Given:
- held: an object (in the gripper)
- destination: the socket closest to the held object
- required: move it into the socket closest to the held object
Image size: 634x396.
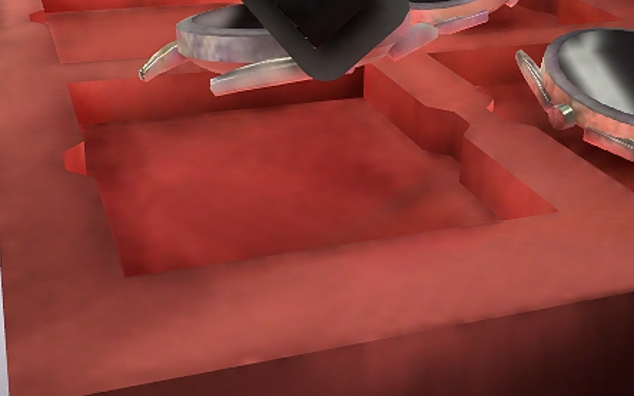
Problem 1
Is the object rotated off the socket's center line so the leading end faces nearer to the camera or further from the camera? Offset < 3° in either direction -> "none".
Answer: Nearer
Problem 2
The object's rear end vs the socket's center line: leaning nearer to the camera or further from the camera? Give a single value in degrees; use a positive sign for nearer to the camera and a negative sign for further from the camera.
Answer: -6
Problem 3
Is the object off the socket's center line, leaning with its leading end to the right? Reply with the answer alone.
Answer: Yes
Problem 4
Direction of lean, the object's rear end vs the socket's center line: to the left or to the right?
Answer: Left
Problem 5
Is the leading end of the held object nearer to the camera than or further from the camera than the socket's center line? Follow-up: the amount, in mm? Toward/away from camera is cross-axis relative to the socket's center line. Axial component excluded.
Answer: Further, 6.5 mm
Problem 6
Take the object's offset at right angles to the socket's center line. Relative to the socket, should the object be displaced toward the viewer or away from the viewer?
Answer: Toward the viewer
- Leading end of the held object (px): (297, 63)
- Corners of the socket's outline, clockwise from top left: (46, 84), (380, 56), (583, 209), (93, 283)
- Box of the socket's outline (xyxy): [46, 56, 583, 283]
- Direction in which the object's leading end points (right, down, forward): [0.07, 0.96, 0.25]
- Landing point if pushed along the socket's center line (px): (297, 126)
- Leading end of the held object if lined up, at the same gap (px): (277, 73)
